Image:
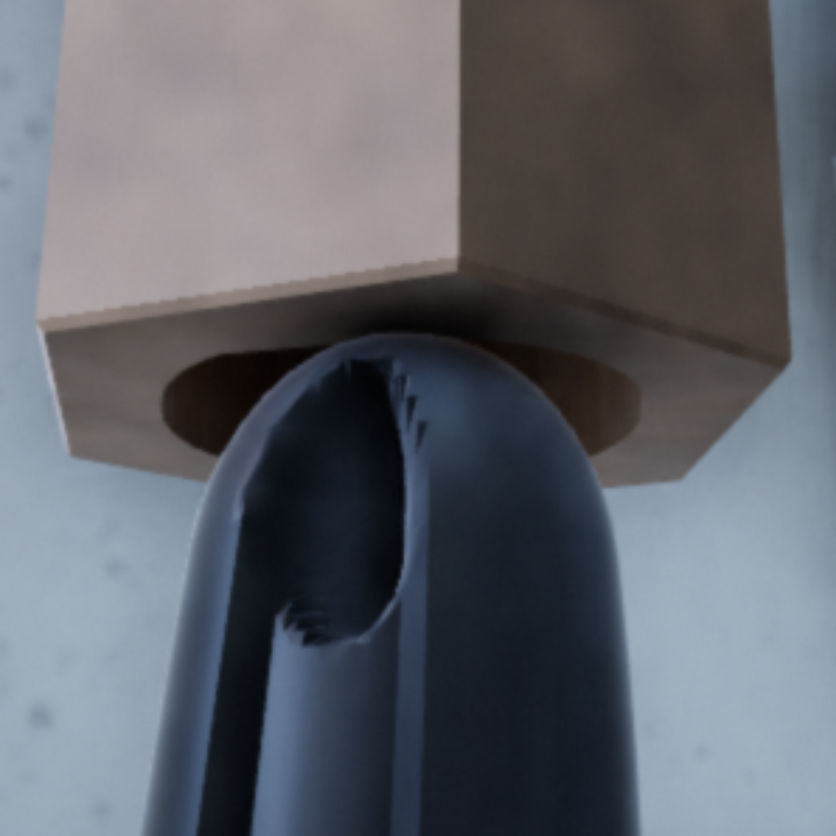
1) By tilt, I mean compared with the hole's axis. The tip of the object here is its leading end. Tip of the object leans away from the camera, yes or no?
No
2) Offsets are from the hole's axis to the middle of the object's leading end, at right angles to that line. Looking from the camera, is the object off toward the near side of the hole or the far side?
Near side
